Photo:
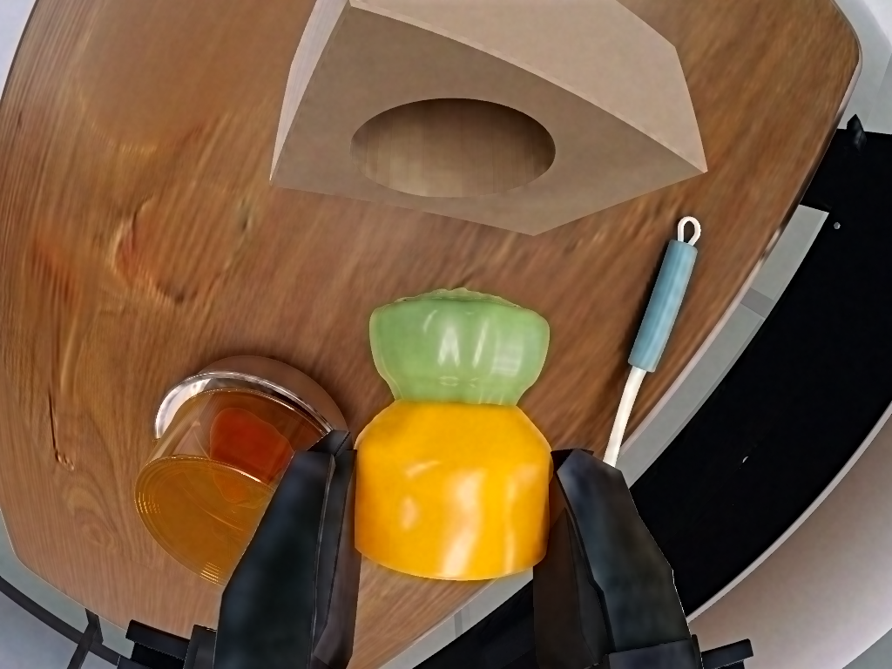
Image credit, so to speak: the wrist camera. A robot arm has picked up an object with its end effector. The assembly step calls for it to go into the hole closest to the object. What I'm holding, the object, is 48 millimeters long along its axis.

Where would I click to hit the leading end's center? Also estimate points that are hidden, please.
(465, 294)
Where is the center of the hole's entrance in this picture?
(452, 158)
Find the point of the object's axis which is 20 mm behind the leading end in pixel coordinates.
(457, 402)
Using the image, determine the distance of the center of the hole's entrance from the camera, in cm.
8.4 cm
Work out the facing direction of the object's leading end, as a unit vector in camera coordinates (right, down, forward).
[0.07, -0.99, 0.11]
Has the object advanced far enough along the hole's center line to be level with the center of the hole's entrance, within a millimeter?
no
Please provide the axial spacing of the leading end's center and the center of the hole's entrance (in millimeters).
24.7 mm
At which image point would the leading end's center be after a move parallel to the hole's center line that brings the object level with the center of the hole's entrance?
(464, 174)
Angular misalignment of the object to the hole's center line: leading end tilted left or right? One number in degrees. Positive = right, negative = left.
+3.9
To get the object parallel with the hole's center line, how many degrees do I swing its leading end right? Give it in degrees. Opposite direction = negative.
-3.9
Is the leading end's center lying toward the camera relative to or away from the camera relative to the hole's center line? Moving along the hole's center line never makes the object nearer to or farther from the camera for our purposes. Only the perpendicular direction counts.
away
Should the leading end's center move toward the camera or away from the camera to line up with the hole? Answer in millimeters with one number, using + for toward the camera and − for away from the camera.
+6.9
